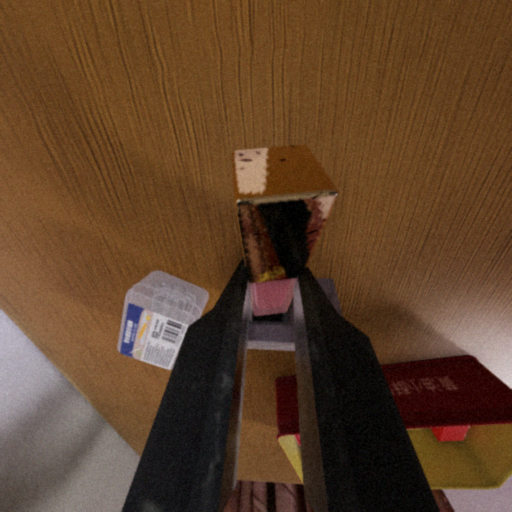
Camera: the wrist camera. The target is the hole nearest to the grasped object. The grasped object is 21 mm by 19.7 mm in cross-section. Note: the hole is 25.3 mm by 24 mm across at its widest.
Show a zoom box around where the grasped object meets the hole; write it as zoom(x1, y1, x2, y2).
zoom(160, 200, 320, 360)
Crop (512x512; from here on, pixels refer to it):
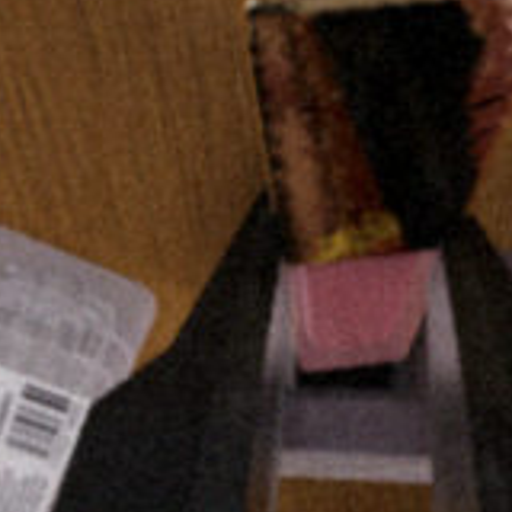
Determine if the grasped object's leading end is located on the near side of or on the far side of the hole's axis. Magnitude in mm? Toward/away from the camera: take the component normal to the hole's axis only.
0.0 mm
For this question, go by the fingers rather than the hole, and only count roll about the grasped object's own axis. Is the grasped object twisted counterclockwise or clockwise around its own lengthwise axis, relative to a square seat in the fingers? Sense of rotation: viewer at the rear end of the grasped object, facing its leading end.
Counterclockwise
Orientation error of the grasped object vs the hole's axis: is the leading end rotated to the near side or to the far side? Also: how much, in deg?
Far side, 1°
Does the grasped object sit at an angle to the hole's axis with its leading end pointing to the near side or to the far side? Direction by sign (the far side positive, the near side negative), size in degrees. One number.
+1
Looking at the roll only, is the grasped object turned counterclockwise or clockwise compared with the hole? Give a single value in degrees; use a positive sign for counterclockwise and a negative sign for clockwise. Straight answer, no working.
+9
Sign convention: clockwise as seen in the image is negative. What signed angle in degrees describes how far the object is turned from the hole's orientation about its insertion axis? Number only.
9
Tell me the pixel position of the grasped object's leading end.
[345, 312]
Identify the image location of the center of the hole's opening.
[346, 324]
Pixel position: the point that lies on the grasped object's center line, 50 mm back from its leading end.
[356, 162]
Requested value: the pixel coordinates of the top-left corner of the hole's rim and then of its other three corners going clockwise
[292, 267], [401, 270], [408, 391], [284, 386]
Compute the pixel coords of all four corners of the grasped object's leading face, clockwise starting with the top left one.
[290, 269], [383, 258], [406, 360], [301, 374]
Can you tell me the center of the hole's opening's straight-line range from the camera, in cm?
11.1 cm
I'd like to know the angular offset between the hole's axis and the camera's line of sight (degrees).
20°
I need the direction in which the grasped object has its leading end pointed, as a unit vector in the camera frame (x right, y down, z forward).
[0.03, 0.57, 0.82]
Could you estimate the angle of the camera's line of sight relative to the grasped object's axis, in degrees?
20°
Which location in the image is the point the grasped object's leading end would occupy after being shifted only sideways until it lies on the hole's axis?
[347, 313]
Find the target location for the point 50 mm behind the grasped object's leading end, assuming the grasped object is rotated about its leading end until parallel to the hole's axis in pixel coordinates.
[353, 154]
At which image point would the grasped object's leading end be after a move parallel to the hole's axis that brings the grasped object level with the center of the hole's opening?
[344, 324]
